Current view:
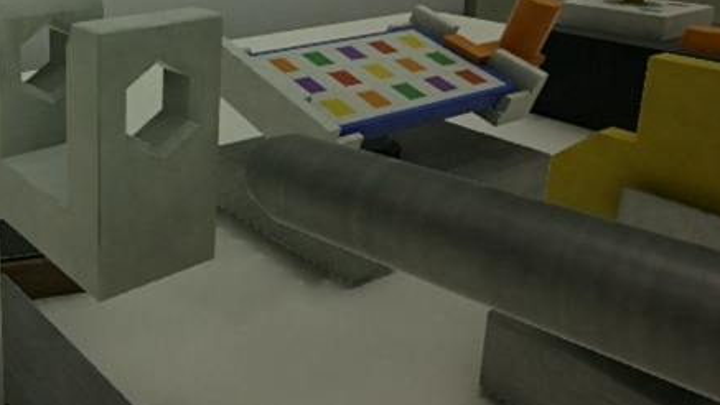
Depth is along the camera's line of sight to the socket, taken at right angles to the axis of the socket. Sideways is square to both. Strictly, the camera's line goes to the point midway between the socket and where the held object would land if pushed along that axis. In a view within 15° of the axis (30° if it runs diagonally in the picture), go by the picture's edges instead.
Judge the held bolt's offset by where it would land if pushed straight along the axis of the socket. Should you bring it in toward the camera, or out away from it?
Out away from it
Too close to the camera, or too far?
Too close.
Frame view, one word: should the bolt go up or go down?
up
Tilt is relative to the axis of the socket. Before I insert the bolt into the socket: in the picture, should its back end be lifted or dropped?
Dropped
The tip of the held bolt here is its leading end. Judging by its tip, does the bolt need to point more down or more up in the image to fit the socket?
up
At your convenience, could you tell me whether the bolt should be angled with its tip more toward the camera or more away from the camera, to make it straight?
Away
